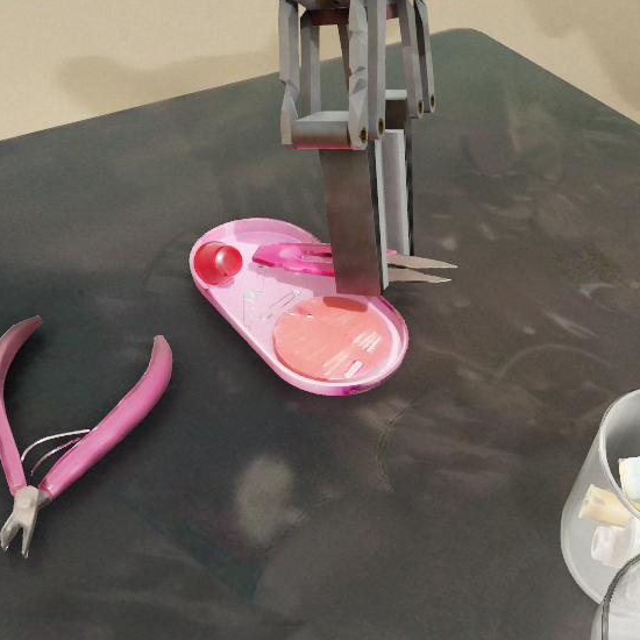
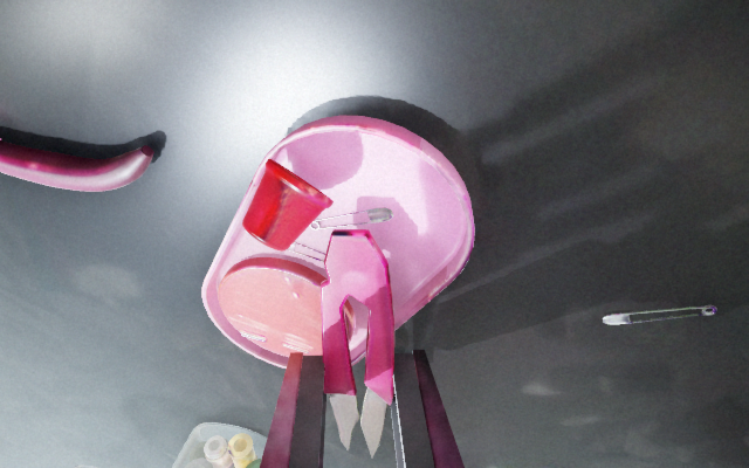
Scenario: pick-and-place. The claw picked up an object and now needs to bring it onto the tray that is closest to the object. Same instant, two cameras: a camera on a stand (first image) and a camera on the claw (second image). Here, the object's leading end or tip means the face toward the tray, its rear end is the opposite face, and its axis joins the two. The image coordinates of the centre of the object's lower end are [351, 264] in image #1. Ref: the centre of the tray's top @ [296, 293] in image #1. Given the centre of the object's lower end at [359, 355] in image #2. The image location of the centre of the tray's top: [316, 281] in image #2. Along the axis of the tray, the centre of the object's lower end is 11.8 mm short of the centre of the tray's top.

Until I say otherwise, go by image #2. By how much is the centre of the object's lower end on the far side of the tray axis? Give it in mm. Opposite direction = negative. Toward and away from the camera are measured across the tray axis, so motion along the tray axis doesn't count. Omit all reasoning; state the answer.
14.1
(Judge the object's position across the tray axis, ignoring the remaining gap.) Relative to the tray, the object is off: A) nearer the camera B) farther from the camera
B
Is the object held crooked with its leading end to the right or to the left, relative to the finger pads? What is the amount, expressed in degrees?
Can't tell exactly from this view: somewhere between 11° left and 20° right. I'd look again from closer, or from another side.
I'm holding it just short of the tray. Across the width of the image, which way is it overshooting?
To the right.
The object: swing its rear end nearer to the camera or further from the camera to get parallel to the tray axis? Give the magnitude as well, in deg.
Further, 13°
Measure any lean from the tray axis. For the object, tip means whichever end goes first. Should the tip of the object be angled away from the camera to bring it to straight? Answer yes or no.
no
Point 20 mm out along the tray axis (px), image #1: [297, 259]
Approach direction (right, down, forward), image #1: [-0.11, 0.67, 0.74]
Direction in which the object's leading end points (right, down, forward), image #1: [0.08, 0.75, 0.66]
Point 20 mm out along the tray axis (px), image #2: [295, 329]
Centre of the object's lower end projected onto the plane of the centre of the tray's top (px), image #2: [368, 328]
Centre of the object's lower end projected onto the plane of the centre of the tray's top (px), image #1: [350, 284]
